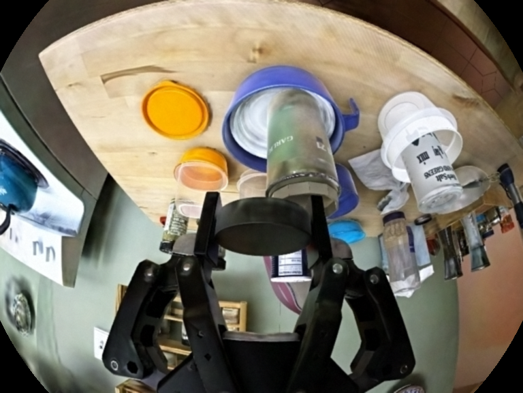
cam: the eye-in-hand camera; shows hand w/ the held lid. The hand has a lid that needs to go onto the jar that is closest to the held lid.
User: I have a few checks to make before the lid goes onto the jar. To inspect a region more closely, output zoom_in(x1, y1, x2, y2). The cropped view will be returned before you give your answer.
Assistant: zoom_in(130, 80, 380, 330)
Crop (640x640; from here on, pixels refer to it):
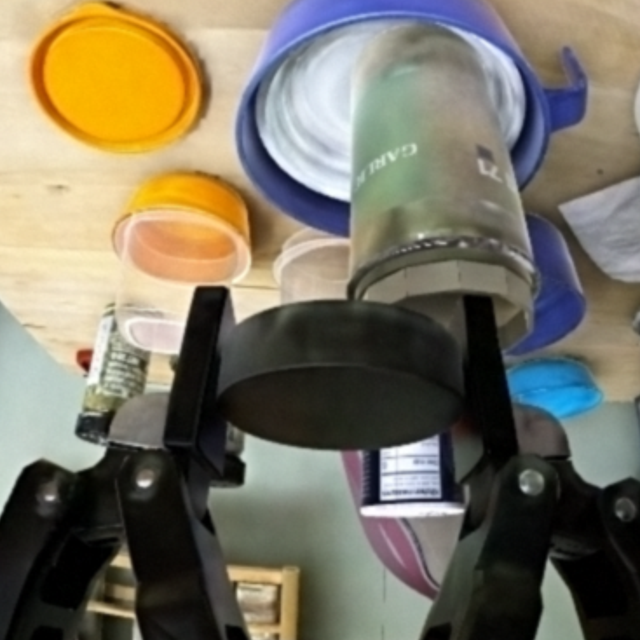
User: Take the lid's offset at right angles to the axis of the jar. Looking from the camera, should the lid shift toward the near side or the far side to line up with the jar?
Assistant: Far side
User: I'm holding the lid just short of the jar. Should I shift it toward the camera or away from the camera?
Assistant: I should shift it away from the camera.
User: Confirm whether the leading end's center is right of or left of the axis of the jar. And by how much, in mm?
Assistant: Left, 24 mm
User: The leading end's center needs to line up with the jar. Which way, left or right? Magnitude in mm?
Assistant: Right, 24 mm
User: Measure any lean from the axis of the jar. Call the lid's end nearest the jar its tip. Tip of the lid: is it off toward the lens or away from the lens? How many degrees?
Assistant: Away from the lens, 4°
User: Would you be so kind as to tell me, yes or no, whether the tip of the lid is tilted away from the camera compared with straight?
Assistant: Yes
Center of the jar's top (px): [447, 334]
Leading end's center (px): [341, 362]
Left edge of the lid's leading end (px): [227, 365]
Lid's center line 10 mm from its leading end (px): [340, 407]
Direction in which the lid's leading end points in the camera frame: [0.02, -0.84, 0.54]
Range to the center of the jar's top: 12.5 cm
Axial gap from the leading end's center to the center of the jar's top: 12 mm
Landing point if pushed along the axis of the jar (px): [342, 310]
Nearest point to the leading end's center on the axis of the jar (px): [450, 382]
